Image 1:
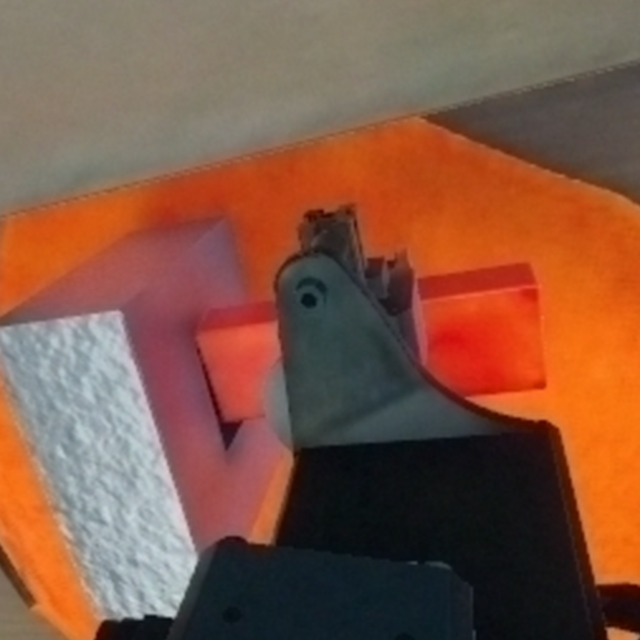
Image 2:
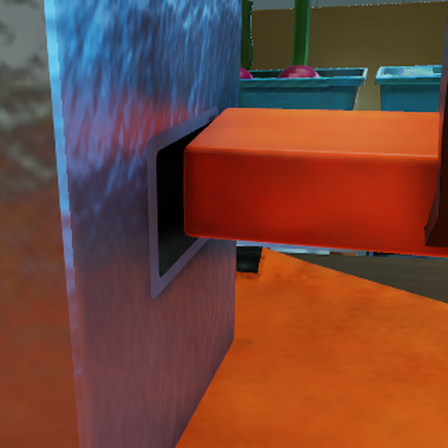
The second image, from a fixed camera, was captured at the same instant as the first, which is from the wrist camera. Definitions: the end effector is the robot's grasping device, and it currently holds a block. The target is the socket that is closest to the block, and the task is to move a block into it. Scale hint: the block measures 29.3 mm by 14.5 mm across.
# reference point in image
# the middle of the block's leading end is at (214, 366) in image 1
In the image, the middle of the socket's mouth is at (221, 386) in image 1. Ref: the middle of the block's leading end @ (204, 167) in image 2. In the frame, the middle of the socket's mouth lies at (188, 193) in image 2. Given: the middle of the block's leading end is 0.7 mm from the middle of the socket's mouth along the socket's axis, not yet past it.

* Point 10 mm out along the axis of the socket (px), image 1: (254, 382)
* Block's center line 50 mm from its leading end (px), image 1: (393, 343)
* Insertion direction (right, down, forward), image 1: [-0.95, 0.11, 0.30]
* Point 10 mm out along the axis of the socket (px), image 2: (249, 195)
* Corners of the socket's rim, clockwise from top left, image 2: (155, 152), (213, 120), (212, 223), (158, 279)
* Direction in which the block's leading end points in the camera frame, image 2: [-0.94, -0.13, 0.32]
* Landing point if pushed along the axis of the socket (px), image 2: (200, 167)
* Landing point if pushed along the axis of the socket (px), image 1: (212, 366)
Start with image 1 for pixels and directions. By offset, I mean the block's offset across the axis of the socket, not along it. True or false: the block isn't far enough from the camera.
True
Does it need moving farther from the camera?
Yes.
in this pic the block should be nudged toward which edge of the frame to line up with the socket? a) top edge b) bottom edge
b
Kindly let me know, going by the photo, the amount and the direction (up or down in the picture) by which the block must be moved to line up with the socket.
Down, 5.8 mm
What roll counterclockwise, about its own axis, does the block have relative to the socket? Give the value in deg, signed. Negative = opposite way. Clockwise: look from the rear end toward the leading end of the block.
+5
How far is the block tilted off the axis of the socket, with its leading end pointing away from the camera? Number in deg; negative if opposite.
-1
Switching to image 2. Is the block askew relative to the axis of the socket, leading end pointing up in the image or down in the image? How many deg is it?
Up, 1°
